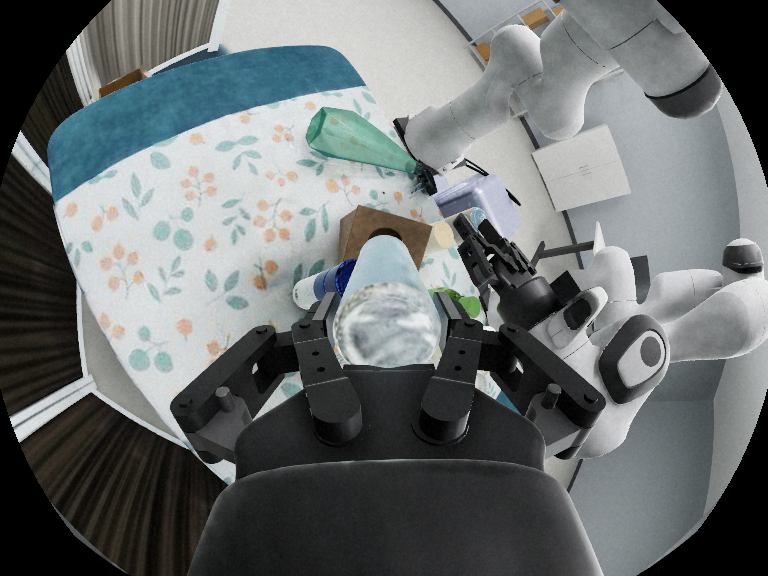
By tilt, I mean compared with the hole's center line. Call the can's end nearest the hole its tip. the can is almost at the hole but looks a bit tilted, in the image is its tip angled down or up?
its tip is angled up.
